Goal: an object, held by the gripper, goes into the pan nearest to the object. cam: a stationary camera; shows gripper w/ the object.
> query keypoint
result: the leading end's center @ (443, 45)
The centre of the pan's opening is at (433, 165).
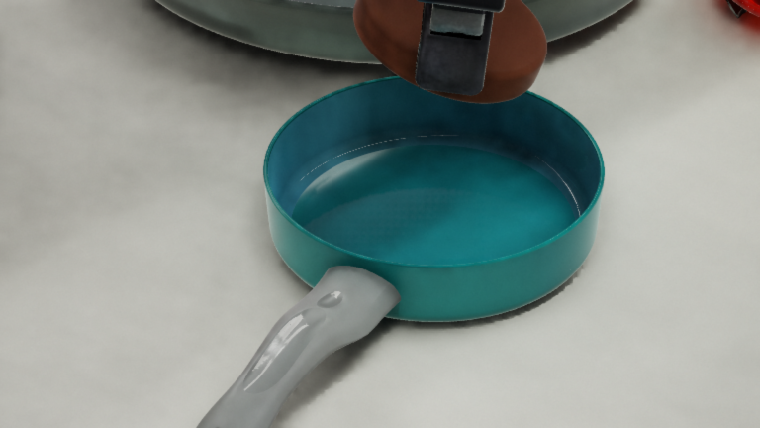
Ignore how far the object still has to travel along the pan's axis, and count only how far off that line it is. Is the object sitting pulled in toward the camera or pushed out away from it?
Pushed out away from the camera, 24.4 mm.
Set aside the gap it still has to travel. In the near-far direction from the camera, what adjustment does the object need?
Move it nearer the camera.
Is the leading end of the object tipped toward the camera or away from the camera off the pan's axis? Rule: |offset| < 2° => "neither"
neither
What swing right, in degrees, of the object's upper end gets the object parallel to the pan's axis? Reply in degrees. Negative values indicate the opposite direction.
-19
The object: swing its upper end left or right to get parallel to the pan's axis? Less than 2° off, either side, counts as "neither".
Left
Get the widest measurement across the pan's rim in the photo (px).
332 px
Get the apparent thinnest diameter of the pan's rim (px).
188 px
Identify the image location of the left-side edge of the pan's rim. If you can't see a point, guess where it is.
(267, 163)
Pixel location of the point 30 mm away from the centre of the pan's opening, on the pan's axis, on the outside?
(434, 88)
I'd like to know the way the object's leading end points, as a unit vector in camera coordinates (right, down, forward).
[-0.33, 0.75, 0.58]
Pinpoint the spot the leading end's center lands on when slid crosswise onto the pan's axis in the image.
(434, 84)
